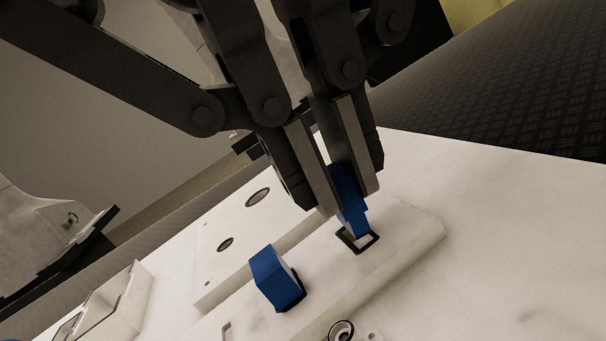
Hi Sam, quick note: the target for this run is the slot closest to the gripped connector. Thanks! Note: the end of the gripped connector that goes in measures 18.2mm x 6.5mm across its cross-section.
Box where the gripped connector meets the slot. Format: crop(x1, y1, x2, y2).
crop(270, 140, 430, 300)
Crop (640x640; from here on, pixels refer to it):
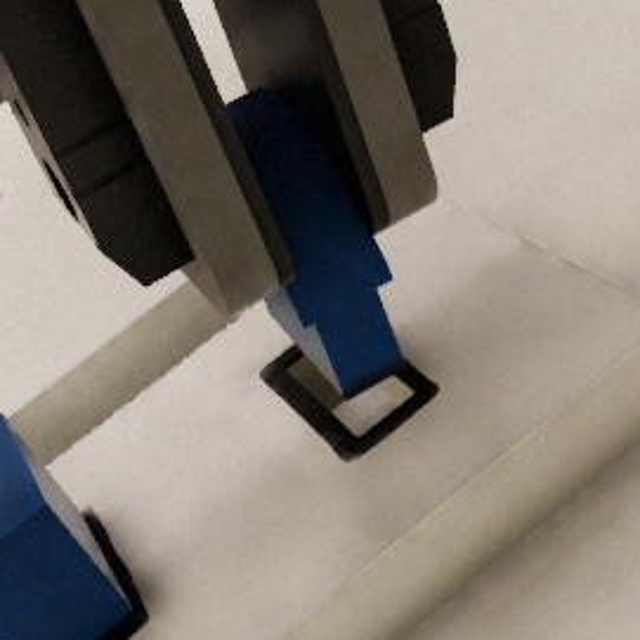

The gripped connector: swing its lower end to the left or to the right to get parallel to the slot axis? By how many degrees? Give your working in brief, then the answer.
Lower end at (334, 339)
20 mm back along its center line: (265, 172)
If it were straight, that would be at (230, 182)
The difference has a component of 35.1 px to the right
At about 10.83 px/mm, that's 35.1 / 10.83 = 3.2 mm
Its tail end leans asin(3.2 / 20) = 9° that way, so its lower end points to the left
Answer: 9° right

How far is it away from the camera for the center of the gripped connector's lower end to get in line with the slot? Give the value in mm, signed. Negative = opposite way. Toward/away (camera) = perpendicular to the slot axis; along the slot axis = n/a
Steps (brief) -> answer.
Lower end at (334, 339), slot at (345, 377)
Gap along the axis ≈ 9.0 mm
Pushed straight in, it lands at (378, 404)
Its miss has a component of 40.4 px nearer to the camera
Scale that way ≈ 5.58 px/mm
Offset = 40.4 / 5.58 = 7.2 mm
Answer: +7.2

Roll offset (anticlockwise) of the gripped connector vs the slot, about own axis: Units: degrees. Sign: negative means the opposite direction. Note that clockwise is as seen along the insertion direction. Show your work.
Across its lower end, its midline runs from (305, 355) to (362, 323)
Matched to the slot, that would run from (306, 355) to (362, 322)
So it's rolled about 2° clockwise
Answer: -2

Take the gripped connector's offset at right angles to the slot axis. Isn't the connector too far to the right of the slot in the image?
Yes

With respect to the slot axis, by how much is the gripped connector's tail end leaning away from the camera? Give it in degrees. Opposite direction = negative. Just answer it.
-5

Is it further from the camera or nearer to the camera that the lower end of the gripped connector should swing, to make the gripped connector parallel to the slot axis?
nearer

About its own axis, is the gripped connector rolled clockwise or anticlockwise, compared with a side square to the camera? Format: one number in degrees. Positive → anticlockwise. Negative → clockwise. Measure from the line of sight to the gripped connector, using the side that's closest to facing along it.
+13

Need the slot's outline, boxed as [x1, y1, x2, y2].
[281, 324, 417, 439]

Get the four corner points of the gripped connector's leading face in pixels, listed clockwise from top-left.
(269, 314), (323, 284), (407, 367), (346, 401)

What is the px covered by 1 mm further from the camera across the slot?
5.3

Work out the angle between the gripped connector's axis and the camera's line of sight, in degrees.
54

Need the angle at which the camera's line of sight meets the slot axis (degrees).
57

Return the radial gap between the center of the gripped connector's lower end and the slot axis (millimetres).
7.4
